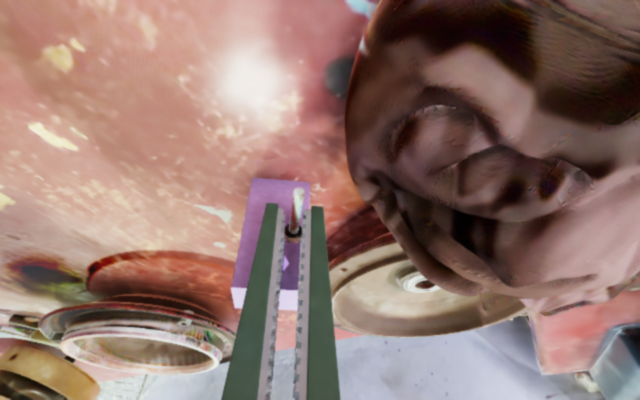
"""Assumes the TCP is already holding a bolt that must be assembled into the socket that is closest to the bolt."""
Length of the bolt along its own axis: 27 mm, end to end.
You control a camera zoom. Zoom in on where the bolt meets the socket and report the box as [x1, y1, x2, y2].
[210, 160, 350, 300]
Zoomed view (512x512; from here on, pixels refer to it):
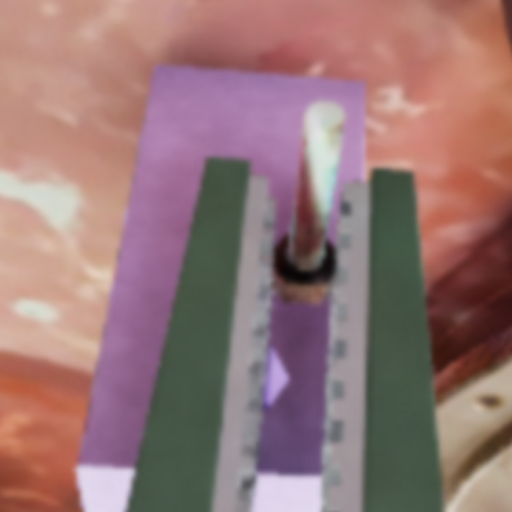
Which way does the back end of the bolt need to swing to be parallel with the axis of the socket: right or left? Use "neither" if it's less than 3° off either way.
neither
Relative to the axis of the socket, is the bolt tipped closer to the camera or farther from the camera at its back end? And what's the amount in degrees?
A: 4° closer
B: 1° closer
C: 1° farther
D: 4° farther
D
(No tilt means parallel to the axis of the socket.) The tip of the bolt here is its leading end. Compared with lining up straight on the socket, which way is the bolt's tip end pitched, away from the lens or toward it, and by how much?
Toward the lens, 4°
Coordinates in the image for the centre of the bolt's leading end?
[302, 278]
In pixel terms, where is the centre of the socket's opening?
[249, 376]
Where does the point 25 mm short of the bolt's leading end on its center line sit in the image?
[316, 126]
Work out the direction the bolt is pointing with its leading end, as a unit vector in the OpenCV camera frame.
[-0.12, 0.71, 0.70]
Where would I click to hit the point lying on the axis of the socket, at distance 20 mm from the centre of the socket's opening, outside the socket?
[254, 289]
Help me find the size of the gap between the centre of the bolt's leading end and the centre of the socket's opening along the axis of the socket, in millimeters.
19.4 mm
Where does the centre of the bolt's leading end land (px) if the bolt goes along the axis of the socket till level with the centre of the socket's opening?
[293, 362]
